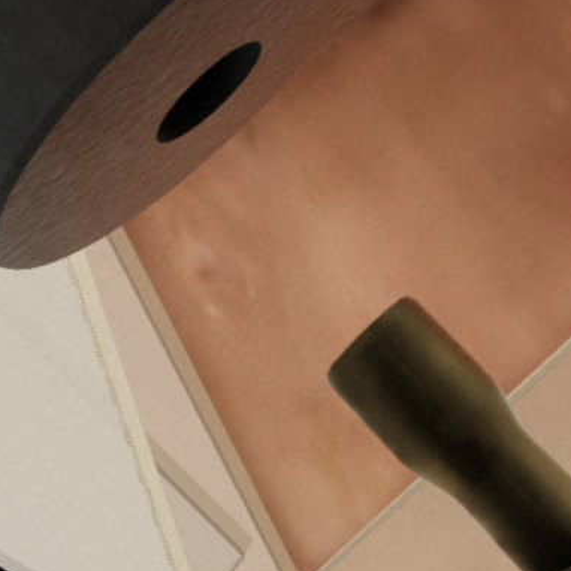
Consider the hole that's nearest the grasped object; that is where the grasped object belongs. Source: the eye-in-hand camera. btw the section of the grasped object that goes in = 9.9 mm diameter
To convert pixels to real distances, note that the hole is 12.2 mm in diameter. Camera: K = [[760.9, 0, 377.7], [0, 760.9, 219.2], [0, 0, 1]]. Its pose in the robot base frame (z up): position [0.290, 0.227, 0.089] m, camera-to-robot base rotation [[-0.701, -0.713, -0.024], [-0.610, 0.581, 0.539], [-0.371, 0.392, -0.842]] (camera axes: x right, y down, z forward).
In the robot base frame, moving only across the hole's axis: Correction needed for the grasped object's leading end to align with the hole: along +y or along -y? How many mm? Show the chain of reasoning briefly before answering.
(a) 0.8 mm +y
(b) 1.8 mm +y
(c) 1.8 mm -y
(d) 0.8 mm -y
Move right ≈ 5.0 mm, along [0.00, -0.80, -0.60]
Move to the far side ≈ 3.7 mm, along [0.00, 0.60, -0.80]
y: 5.0 × -0.8 + 3.7 × 0.6 = -1.8 mm
=> c
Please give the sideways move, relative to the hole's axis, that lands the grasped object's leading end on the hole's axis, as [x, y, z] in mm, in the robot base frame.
[0.0, -1.7, -5.9]
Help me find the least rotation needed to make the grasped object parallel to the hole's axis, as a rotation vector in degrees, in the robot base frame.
[0, -10, -8]
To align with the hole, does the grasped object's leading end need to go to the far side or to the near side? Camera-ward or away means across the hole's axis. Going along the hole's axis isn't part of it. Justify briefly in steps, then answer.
Leading end at (365, 334), hole at (210, 93)
Gap along the axis ≈ 24.0 mm
Pushed straight in, it lands at (159, 125)
Its miss has a component of 11.2 px to the near side
Scale that way ≈ 3.04 px/mm
Offset = 11.2 / 3.04 = 3.7 mm
=> Far side
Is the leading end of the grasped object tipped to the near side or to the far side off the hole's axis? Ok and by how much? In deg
13 deg to the far side
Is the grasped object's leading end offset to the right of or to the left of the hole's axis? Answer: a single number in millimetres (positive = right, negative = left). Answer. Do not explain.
-5.0
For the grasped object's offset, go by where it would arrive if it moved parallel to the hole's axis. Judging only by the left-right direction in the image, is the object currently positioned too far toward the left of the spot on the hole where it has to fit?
Yes
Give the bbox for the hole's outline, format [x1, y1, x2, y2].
[156, 41, 261, 143]
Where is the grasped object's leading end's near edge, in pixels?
(358, 330)
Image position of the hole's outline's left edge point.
(158, 142)
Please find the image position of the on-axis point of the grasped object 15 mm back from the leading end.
(498, 471)
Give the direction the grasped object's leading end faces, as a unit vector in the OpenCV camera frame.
[-0.70, -0.69, 0.20]
